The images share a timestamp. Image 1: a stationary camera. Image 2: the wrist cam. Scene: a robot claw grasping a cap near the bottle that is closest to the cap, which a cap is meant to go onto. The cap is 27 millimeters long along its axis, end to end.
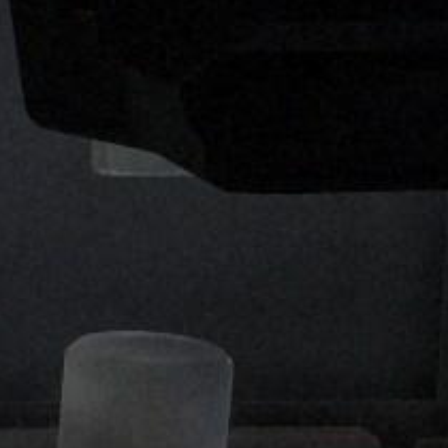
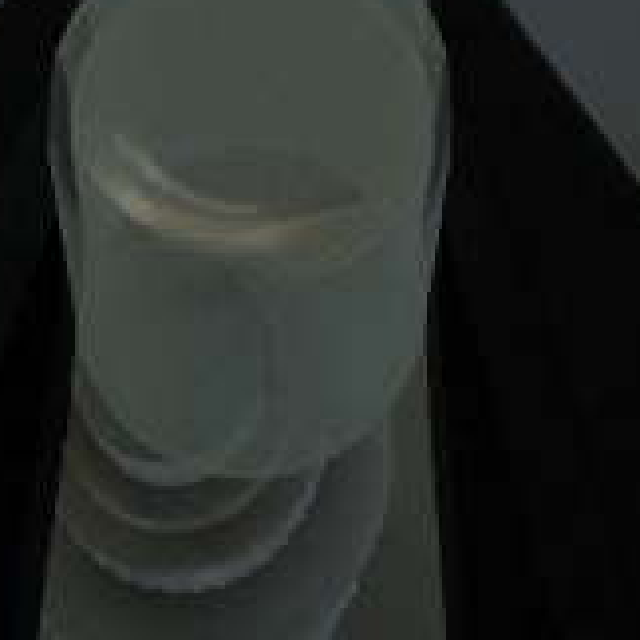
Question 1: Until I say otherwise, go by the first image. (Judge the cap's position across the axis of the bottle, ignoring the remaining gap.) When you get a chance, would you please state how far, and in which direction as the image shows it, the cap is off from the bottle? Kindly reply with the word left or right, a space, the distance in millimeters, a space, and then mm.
right 4.9 mm
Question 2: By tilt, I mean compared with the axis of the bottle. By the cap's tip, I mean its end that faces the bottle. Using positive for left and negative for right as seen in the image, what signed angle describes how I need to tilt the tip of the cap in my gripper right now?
5°
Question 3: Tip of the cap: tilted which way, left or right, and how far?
5° to the right
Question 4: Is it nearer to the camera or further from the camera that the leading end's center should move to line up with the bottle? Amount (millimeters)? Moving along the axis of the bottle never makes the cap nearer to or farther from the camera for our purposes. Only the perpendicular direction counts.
nearer, 3.3 mm
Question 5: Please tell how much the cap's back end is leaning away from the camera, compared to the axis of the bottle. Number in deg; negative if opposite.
+10
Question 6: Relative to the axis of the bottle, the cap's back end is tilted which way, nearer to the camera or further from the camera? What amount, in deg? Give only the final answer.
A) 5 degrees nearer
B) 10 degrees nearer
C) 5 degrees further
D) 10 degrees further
D
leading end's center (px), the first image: (225, 174)
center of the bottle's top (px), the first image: (150, 347)
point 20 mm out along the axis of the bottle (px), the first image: (170, 104)
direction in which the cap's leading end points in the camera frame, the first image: [0.01, 1.00, 0.08]
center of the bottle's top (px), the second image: (166, 348)
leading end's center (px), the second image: (251, 295)
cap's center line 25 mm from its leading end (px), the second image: (251, 98)
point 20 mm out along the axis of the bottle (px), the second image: (151, 286)
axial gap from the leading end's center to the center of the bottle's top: 14.0 mm
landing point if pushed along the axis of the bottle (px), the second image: (252, 338)
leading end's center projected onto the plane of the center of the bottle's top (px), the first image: (211, 343)
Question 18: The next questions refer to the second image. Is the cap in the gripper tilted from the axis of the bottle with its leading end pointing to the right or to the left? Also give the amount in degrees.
0 degrees
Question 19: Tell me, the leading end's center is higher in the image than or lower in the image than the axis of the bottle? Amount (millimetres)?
higher, 0.7 mm
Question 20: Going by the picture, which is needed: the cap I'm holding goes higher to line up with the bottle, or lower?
lower
